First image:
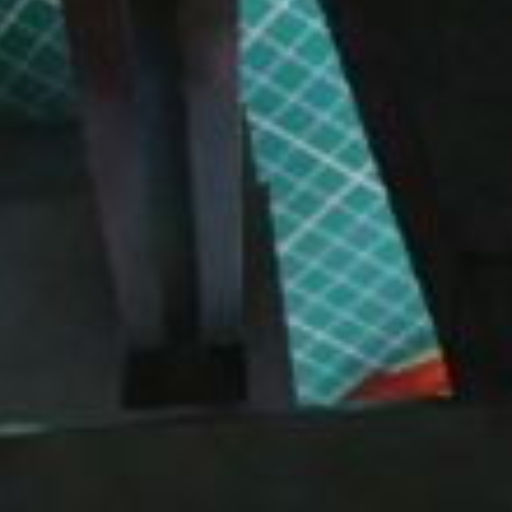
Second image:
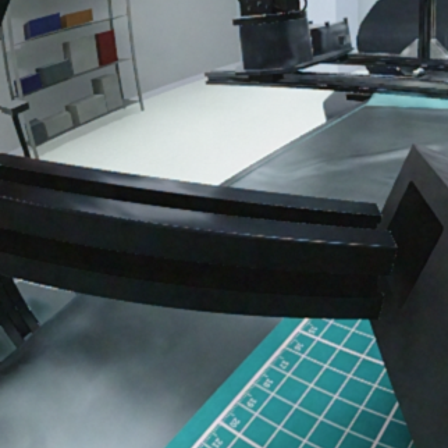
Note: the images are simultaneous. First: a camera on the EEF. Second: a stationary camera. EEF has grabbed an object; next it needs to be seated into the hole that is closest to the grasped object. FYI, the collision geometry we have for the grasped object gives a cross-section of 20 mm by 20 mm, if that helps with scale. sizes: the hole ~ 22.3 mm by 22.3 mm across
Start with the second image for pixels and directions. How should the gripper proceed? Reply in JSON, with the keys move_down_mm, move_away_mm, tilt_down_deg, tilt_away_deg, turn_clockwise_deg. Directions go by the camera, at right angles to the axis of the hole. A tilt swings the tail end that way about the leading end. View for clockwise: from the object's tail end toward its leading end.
{"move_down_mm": -5.3, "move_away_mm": -3.7, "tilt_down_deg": -8, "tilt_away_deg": -6, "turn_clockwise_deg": 1}
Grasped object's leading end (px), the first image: (179, 285)
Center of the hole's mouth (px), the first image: (180, 331)
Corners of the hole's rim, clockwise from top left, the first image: (116, 267), (235, 258), (250, 401), (120, 411)
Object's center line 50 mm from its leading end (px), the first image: (164, 134)
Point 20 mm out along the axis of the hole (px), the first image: (175, 305)
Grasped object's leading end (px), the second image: (376, 259)
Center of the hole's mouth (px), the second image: (405, 242)
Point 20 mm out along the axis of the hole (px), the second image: (321, 222)
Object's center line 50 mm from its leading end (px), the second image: (154, 239)
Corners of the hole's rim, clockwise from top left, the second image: (410, 179), (444, 228), (400, 311), (376, 252)
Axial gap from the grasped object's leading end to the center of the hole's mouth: 4.6 mm
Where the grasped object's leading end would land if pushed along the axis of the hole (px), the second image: (393, 263)
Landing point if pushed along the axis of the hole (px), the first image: (180, 291)
